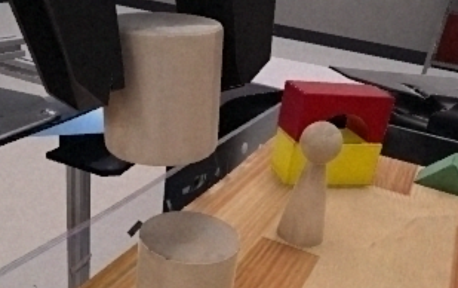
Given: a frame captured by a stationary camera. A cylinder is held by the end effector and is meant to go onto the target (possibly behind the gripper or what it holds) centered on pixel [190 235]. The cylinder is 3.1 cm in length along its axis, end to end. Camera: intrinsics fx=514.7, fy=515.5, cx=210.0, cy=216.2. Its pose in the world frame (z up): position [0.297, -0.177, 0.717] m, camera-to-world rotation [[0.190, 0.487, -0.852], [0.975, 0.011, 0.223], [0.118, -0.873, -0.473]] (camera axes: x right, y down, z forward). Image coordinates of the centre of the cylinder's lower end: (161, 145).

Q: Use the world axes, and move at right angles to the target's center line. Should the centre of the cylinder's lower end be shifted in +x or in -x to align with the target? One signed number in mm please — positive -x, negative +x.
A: -4.0
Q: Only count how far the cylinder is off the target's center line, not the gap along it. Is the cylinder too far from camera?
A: Yes
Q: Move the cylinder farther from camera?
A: No
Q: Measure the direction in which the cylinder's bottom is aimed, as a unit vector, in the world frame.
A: [-0.01, 0.08, -1.00]
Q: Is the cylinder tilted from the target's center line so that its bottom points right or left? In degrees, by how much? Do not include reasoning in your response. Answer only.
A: right, 4 deg
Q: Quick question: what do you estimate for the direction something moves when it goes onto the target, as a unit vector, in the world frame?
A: [0.00, 0.00, -1.00]
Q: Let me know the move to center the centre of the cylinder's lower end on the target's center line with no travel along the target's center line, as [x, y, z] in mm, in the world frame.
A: [4.0, 9.4, 0.0]
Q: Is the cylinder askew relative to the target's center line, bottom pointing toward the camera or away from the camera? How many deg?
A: away, 1 deg
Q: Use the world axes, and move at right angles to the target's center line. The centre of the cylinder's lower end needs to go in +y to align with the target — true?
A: yes
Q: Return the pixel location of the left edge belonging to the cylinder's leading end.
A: (105, 143)
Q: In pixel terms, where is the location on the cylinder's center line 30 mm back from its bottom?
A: (161, 23)
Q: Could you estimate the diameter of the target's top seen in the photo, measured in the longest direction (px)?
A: 103 px
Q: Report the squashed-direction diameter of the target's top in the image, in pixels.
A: 52 px
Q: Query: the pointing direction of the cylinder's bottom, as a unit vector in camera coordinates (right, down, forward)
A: [-0.04, 0.87, 0.49]
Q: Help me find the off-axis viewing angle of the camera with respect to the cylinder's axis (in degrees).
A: 68 deg
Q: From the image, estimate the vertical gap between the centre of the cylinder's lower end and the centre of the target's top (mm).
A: 24.7 mm
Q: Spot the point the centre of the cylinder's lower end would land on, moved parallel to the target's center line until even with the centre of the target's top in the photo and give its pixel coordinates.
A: (155, 227)
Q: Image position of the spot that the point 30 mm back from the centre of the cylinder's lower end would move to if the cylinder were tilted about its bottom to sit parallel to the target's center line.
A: (171, 24)
